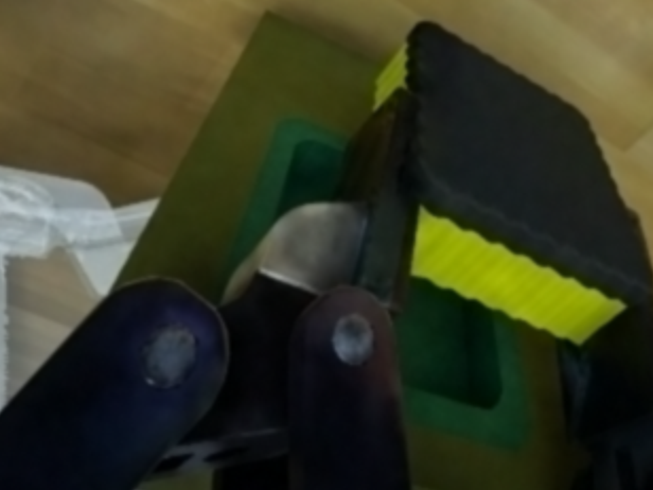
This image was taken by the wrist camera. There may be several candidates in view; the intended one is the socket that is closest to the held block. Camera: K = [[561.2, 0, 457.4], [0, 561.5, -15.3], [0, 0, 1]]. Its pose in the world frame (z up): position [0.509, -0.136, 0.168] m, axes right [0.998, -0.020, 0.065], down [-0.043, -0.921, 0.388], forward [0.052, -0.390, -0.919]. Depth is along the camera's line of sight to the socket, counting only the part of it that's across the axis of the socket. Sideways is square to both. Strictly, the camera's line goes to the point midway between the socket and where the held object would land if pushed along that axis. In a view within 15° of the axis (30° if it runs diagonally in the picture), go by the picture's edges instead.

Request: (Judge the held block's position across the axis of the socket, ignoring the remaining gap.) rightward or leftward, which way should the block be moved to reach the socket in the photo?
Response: leftward
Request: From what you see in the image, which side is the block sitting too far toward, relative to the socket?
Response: The right
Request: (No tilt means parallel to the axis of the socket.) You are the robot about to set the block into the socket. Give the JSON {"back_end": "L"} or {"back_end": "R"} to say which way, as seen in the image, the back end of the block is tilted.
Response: {"back_end": "R"}
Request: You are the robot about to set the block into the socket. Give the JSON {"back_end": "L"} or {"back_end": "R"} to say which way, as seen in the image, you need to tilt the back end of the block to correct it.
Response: {"back_end": "L"}
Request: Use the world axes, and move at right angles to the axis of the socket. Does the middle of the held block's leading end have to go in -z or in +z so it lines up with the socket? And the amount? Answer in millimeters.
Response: +z, 0.8 mm
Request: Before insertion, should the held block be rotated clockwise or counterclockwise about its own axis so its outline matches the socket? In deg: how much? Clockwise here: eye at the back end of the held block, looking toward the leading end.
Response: Clockwise, 1.1°
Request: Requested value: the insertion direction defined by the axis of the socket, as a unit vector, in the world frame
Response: [-0.54, -0.84, 0.00]
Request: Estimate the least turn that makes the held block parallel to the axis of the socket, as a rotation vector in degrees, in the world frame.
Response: [-2, 1, 5]
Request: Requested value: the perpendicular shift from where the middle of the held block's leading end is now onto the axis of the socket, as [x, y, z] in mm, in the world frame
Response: [-6.3, 4.0, 0.8]
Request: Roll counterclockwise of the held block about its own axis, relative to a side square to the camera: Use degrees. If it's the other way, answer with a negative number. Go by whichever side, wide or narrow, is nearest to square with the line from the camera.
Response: +34.8
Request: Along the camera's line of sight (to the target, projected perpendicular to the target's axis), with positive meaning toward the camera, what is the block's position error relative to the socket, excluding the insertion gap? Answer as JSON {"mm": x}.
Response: {"mm": -4.2}
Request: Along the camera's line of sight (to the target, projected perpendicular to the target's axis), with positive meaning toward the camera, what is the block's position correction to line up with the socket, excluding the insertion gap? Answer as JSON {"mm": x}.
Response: {"mm": 4.2}
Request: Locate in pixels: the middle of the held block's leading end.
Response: (469, 196)
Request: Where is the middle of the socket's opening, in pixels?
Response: (388, 255)
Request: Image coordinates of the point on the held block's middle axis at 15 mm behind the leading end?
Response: (513, 149)
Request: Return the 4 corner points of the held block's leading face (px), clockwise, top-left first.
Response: (375, 72), (538, 161), (591, 355), (353, 254)
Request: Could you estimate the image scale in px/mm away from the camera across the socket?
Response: 3.4
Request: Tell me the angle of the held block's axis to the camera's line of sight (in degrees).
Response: 57.2°
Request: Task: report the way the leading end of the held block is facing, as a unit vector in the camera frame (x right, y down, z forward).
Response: [-0.59, 0.74, 0.31]
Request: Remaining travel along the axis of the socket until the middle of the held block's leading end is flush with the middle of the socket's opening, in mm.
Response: 22.0 mm
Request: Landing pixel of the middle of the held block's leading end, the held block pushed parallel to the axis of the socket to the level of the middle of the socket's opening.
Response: (418, 263)
